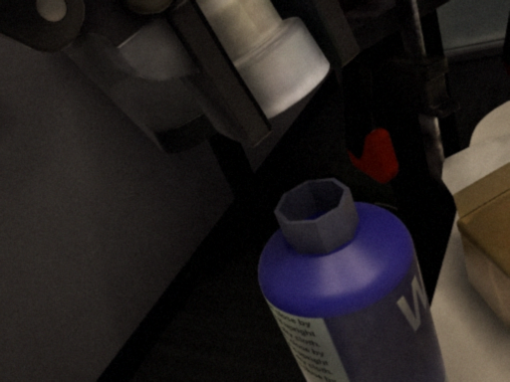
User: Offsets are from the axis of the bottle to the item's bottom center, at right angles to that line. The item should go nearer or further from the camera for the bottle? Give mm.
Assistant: Nearer, 5 mm.

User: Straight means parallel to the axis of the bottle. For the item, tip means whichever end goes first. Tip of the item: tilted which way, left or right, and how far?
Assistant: 13° to the right

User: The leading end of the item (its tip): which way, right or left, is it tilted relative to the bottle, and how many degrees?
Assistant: Right, 13°

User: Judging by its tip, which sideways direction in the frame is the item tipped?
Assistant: Right

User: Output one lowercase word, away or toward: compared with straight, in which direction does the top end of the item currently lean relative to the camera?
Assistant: away

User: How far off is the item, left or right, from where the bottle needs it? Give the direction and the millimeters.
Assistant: 3 mm right

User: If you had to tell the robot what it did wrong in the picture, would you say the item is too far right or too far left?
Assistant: I'd say it's too far right.
